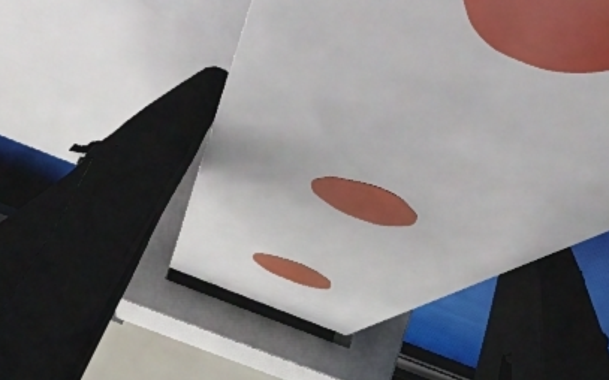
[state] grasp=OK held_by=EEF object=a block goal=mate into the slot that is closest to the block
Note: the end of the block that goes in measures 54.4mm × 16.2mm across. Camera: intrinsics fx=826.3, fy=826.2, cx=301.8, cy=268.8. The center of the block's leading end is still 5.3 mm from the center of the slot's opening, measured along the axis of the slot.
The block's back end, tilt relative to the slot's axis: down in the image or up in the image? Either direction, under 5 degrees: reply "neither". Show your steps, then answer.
Leading end at [268, 276]
50 mm back along its center line: [305, 238]
If it were straight, that would be at [304, 237]
The difference has a component of 0.8 px down in the image
At about 4.24 px/mm, that's 0.8 / 4.24 = 0.2 mm
Its back end leans asin(0.2 / 50) = 0° that way
Final answer: neither
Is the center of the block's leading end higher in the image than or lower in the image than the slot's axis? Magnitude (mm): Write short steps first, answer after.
Leading end at [268, 276], slot at [269, 283]
Gap along the axis ≈ 5.3 mm
Pushed straight in, it lands at [265, 279]
Its miss has a component of 4.3 px up in the image
Scale that way ≈ 3.35 px/mm
Offset = 4.3 / 3.35 = 1.3 mm
Final answer: 1.3 mm higher
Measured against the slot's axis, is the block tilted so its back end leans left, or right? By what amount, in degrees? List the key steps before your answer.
Leading end at [268, 276]
50 mm back along its center line: [305, 238]
If it were straight, that would be at [304, 237]
The difference has a component of 0.8 px right
At about 4.26 px/mm, that's 0.8 / 4.26 = 0.2 mm
Its back end leans asin(0.2 / 50) = 0° that way
Final answer: 0 degrees
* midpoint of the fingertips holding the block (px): [390, 135]
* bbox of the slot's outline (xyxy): [164, 217, 369, 348]
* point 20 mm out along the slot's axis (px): [281, 271]
